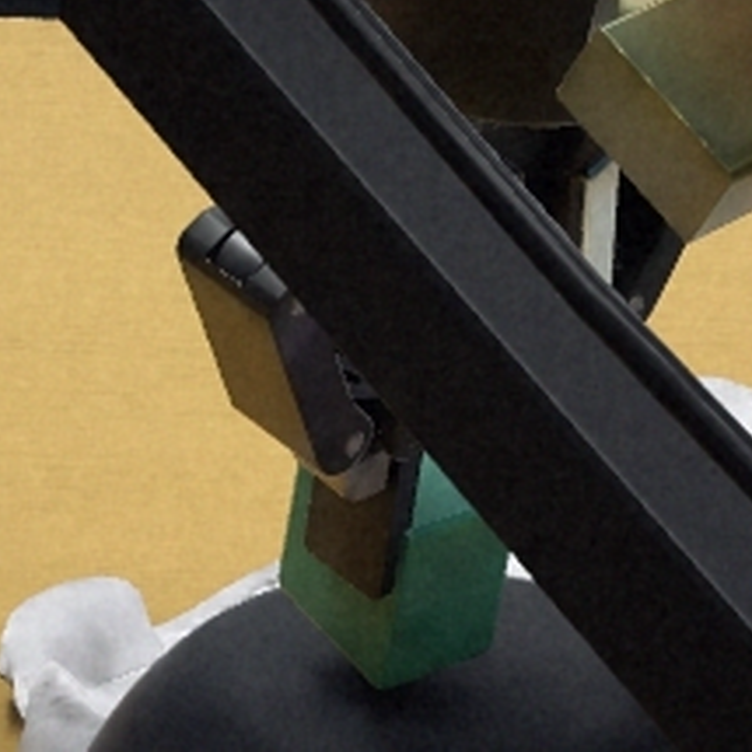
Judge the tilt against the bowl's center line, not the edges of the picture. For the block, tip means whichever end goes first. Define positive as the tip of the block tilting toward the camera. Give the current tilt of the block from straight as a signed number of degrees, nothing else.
-18

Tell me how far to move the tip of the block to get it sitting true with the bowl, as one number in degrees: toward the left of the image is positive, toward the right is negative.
-7°

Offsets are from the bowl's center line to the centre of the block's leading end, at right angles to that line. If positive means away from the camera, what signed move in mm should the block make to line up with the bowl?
+14.3 mm

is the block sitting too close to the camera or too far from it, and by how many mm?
too close to the camera, 14.3 mm

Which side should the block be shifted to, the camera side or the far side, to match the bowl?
The far side, 14.3 mm.

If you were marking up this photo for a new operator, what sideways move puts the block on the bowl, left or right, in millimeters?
Right, 11.7 mm

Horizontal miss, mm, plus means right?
-11.7 mm
